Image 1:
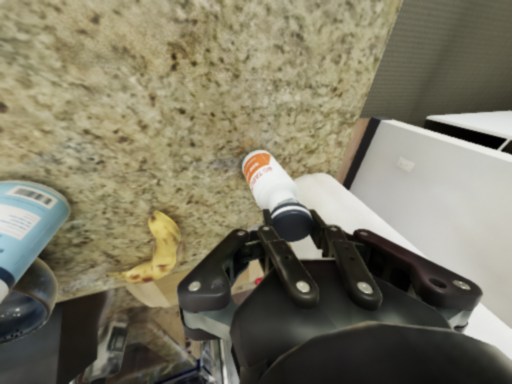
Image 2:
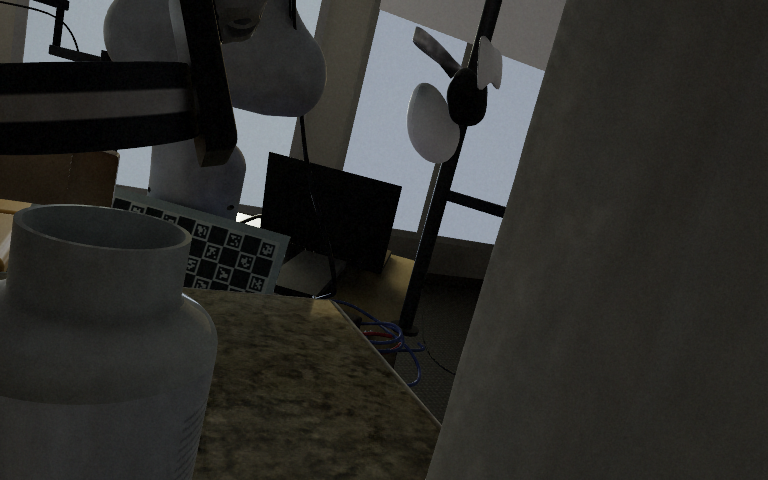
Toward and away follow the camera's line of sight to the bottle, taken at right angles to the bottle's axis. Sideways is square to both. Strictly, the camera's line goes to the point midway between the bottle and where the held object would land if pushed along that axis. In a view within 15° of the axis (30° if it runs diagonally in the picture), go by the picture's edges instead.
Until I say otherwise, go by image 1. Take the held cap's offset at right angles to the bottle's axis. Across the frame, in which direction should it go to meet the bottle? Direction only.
right
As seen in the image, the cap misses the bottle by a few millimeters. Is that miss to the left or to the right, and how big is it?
To the left, 1.4 mm
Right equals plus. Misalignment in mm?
-1.4 mm
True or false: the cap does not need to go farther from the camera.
False
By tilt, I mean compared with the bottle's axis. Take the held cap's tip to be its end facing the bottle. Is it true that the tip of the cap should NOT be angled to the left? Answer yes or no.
no
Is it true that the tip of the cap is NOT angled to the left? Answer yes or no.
yes
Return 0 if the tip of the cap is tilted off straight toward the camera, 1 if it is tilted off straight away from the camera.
1
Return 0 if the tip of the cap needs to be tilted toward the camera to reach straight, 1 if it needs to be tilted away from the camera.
0
